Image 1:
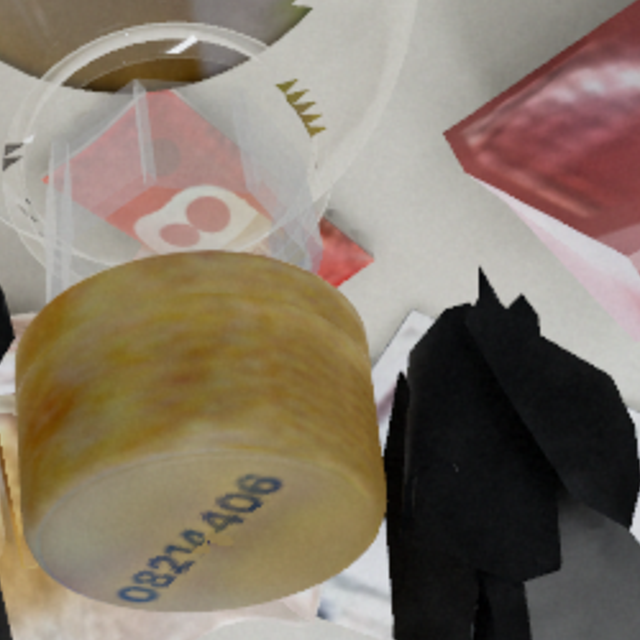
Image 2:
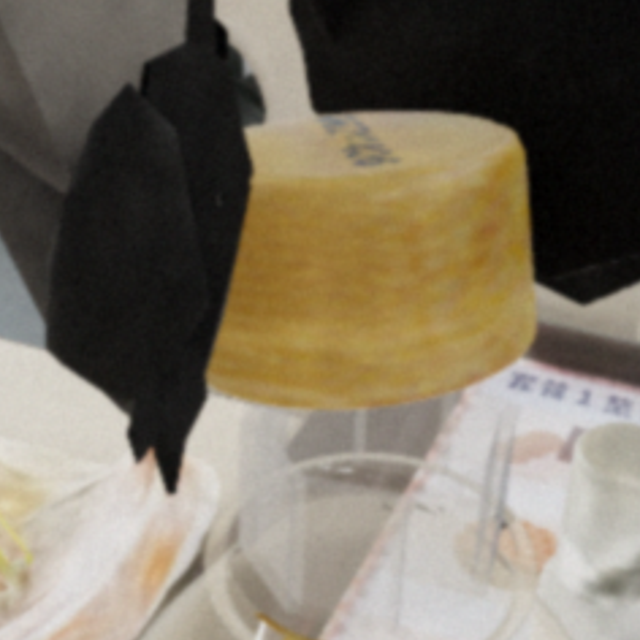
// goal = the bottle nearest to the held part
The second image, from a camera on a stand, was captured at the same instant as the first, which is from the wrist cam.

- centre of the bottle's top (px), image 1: (184, 285)
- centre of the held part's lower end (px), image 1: (190, 359)
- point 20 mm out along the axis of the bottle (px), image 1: (203, 452)
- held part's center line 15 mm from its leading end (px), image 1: (204, 516)
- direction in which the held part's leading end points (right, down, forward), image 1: [-0.06, -0.87, 0.48]
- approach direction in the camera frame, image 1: [-0.06, -0.74, 0.67]
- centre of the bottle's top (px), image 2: (383, 415)
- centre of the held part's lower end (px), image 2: (364, 340)
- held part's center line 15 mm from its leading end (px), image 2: (349, 167)
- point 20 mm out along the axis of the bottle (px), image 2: (401, 202)
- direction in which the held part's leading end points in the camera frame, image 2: [0.06, 0.95, 0.30]
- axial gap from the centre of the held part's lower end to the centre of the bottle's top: 5.9 mm
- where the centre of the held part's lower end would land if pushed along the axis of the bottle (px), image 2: (360, 398)
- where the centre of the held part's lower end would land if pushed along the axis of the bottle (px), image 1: (185, 313)
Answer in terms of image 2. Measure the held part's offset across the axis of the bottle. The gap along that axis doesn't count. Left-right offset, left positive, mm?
2.1 mm
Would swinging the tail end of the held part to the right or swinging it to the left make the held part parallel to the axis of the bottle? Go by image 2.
right
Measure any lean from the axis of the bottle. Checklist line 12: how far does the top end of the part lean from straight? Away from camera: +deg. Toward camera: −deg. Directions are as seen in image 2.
10.2°
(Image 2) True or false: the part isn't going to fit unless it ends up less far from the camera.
True
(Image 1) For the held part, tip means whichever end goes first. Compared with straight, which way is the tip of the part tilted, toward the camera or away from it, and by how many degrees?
Toward the camera, 13.3°
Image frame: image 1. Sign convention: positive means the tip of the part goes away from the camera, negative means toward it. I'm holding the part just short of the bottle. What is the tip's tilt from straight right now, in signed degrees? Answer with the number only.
-13.3
